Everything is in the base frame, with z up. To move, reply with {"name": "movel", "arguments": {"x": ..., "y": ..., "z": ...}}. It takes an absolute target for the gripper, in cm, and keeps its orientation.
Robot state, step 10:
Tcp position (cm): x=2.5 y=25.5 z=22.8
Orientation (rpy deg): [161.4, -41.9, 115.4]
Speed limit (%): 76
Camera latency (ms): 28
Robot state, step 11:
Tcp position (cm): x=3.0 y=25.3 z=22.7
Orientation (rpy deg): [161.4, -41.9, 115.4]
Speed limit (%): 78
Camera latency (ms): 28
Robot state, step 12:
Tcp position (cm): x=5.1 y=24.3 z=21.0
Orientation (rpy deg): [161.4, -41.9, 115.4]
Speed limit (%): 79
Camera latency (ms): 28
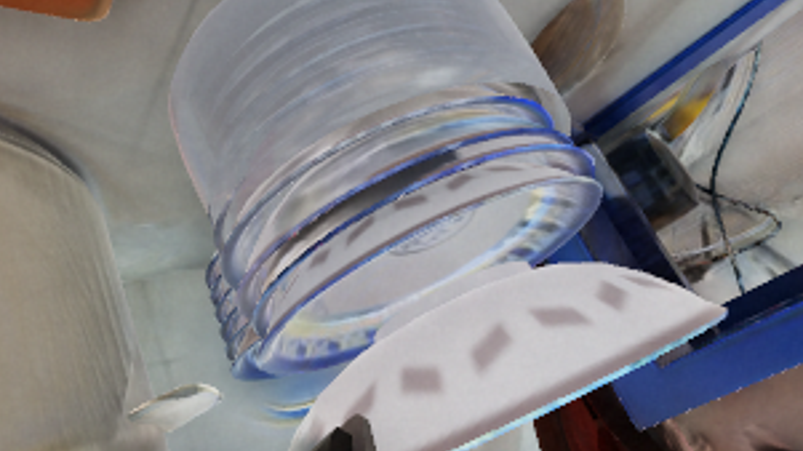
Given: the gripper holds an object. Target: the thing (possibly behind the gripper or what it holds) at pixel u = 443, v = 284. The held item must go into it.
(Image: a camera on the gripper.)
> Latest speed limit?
79%
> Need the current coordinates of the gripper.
x=5.1 y=24.3 z=21.0
